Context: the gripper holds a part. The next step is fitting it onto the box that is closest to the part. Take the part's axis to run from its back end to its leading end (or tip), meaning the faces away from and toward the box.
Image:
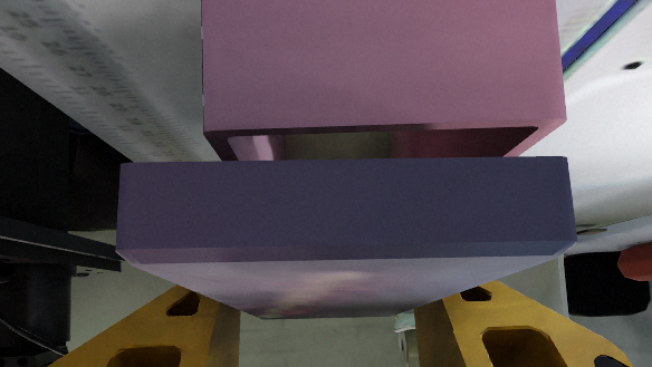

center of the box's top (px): (352, 215)
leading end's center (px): (331, 259)
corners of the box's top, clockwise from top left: (195, 129), (577, 116), (401, 241), (280, 246)
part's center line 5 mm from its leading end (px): (331, 287)
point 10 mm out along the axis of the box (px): (355, 269)
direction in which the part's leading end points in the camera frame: [-0.03, -0.98, 0.19]
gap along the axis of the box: 8.2 mm
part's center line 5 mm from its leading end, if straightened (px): (332, 287)
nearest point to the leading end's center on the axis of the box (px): (354, 259)
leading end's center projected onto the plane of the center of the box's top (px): (329, 214)

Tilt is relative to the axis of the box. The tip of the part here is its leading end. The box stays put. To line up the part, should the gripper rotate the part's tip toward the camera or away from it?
Rotate the tip 5° toward the camera.

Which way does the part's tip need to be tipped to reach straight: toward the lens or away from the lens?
Toward the lens, by 5°.

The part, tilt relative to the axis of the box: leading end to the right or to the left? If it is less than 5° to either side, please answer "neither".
neither

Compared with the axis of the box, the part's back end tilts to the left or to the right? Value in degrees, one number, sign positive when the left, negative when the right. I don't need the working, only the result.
1

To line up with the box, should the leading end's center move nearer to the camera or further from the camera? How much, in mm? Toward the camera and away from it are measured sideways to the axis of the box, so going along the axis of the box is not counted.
further, 2.2 mm

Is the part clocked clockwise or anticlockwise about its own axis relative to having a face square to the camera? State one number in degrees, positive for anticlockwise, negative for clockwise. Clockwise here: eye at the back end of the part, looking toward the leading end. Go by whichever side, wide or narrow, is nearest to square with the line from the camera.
-2
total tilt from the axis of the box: 5°
